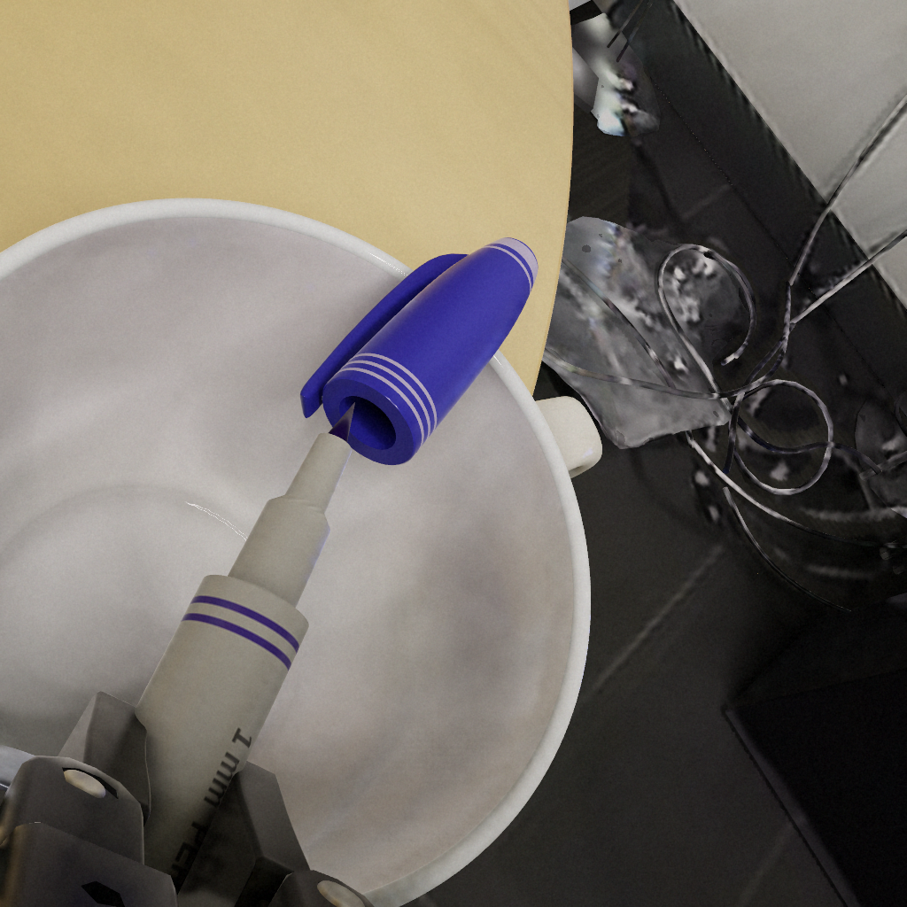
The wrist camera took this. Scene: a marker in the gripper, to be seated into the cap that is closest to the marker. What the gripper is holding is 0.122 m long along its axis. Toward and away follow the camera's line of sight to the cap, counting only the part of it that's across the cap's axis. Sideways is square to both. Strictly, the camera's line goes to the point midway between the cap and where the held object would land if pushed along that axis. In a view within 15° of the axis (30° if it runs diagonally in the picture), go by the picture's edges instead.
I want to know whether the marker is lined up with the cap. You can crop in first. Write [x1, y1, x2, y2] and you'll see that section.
[180, 200, 500, 520]
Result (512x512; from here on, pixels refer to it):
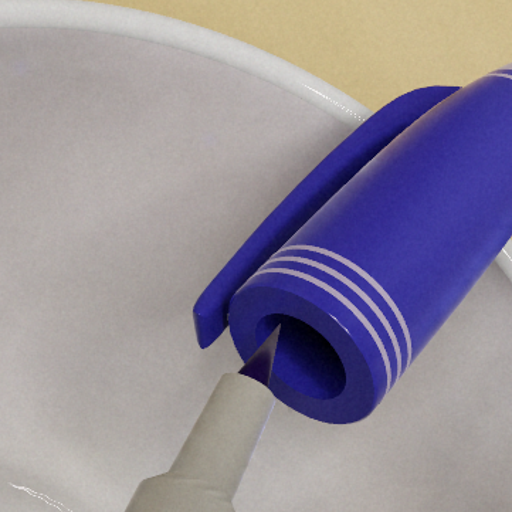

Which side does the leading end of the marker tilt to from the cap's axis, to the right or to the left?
Left

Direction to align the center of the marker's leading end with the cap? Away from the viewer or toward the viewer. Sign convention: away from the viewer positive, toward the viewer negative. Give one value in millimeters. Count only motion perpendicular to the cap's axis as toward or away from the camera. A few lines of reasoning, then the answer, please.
Leading end at [281, 322], cap at [300, 357]
Gap along the axis ≈ 4.3 mm
Pushed straight in, it lands at [306, 294]
Its miss has a component of 50.3 px toward the viewer
Scale that way ≈ 5.73 px/mm
Offset = 50.3 / 5.73 = 8.8 mm
Answer: 8.8

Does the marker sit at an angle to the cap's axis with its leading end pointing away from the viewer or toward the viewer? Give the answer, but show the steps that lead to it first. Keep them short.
If it were straight, the marker would be seen about 56° from end-on
It's seen about 62° from end-on
Its tail end leans 62 - 56 = 6° away from the viewer, so its leading end points toward the viewer
Answer: Toward
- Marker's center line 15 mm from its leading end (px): [216, 453]
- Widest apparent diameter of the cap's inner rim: 110 px
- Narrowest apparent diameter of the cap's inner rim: 59 px
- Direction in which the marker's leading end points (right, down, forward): [0.35, -0.82, 0.46]
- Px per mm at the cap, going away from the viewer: 5.5
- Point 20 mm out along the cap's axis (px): [181, 488]
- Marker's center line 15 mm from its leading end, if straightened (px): [186, 423]
